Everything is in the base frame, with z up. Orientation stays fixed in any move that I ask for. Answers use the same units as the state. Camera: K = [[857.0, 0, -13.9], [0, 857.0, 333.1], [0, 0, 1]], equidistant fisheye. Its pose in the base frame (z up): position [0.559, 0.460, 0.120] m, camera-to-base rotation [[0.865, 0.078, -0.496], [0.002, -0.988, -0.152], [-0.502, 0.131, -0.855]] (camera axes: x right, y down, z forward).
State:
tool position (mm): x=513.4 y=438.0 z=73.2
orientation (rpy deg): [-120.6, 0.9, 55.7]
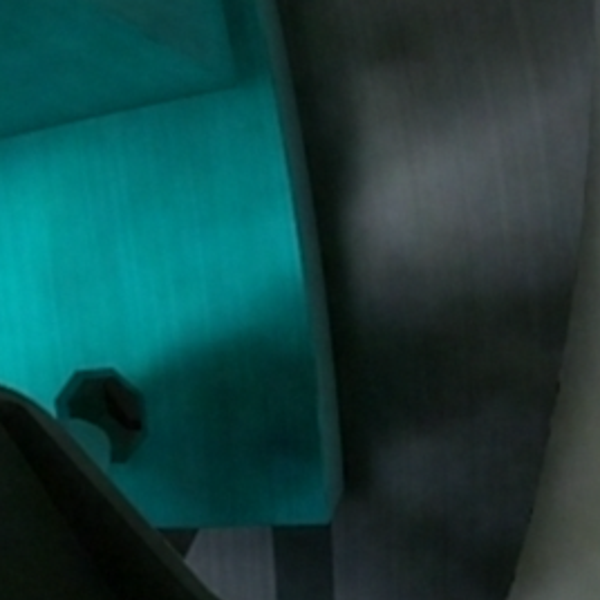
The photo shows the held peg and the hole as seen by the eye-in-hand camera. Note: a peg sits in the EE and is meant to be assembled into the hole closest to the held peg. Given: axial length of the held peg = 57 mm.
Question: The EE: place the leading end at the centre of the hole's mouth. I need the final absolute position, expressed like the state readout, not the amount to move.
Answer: x=514.1 y=441.4 z=72.6
